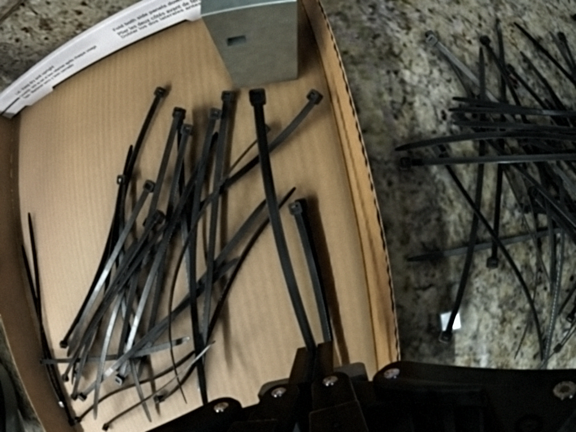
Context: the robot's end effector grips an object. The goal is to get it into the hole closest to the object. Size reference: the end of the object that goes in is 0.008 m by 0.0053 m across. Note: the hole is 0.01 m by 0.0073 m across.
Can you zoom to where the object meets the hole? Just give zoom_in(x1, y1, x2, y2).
zoom_in(190, 10, 340, 160)
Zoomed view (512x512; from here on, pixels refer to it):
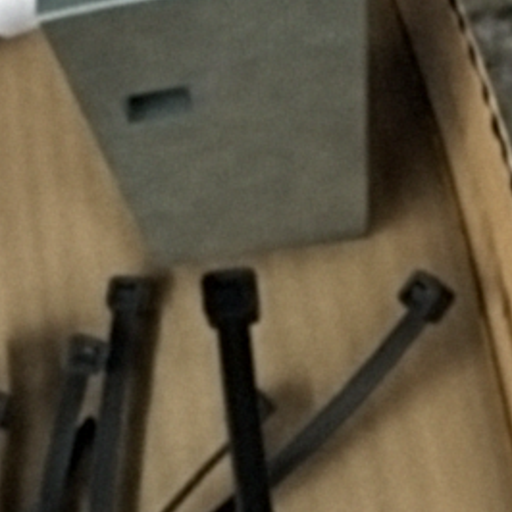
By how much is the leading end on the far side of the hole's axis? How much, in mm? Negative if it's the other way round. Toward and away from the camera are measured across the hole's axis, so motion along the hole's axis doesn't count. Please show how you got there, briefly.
Leading end at (225, 272), hole at (157, 105)
Gap along the axis ≈ 29.6 mm
Pushed straight in, it lands at (207, 96)
Its miss has a component of 3.7 px toward the camera
Scale that way ≈ 3.85 px/mm
Offset = 3.7 / 3.85 = 1.0 mm
So: -1.0
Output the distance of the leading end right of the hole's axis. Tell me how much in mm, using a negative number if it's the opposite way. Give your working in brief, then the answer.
Leading end at (225, 272), hole at (157, 105)
Gap along the axis ≈ 29.6 mm
Pushed straight in, it lands at (207, 96)
Its miss has a component of 51.0 px right
Scale that way ≈ 7.01 px/mm
Offset = 51.0 / 7.01 = 7.3 mm
So: 7.3
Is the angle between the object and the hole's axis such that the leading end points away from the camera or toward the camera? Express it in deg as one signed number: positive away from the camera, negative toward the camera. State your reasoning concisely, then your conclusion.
If it were straight, the object would be seen about 64° from end-on
It's seen about 63° from end-on
Its rear end leans 64 - 63 = 1° toward the camera, so its leading end points away from the camera
So: 1
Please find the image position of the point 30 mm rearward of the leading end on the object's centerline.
(282, 478)
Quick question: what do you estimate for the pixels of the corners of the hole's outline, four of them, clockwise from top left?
(117, 97), (187, 85), (195, 112), (128, 124)
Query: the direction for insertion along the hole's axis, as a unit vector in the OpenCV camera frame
[-0.12, -0.99, 0.02]
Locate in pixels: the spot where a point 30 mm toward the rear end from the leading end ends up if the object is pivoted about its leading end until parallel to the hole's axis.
(249, 486)
